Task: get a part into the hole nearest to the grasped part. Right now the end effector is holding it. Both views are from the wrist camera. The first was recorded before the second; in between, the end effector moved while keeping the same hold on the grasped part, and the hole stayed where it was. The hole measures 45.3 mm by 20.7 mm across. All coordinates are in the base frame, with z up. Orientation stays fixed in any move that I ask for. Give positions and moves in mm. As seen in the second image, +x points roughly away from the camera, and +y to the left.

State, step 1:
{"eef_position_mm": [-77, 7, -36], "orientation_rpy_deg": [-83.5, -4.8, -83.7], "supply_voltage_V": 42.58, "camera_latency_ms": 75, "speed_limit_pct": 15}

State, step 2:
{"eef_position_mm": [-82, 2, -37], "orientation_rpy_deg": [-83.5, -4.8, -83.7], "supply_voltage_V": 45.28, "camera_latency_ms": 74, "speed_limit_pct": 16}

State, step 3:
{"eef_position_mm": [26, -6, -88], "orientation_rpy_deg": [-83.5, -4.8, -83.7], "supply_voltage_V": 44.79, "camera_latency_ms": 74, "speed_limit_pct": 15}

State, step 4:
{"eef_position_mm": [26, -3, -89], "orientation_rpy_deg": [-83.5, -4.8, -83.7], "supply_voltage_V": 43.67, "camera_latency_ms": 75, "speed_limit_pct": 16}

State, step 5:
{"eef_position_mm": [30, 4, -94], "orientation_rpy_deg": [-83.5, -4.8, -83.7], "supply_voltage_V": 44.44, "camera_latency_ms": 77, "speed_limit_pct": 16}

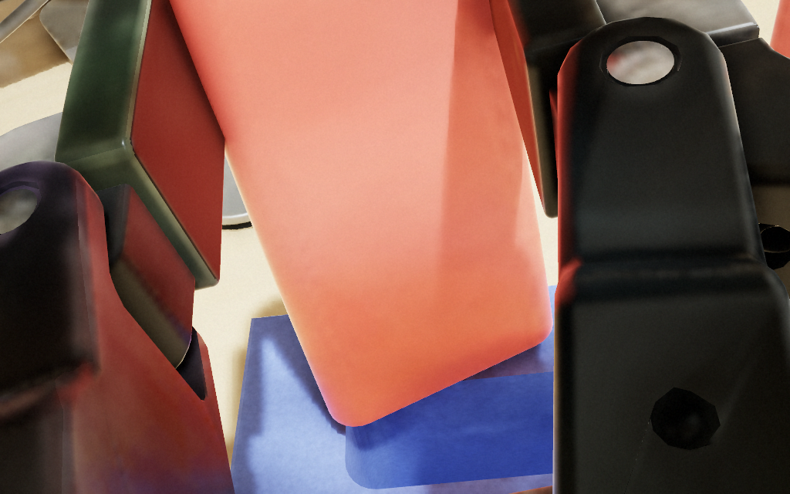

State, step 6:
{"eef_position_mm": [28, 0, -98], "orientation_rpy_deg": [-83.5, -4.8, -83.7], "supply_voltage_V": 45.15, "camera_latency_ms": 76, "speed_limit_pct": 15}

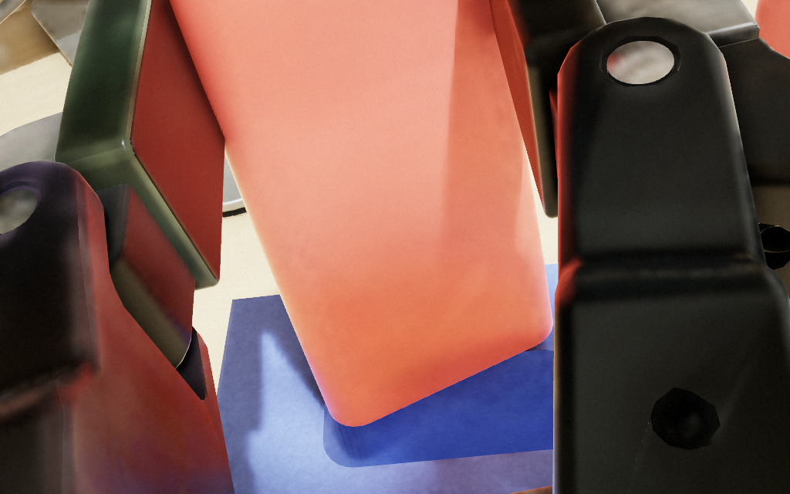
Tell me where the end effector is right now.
[28, 0, -98]

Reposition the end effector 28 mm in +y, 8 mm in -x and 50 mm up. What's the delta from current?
[-8, 28, 50]
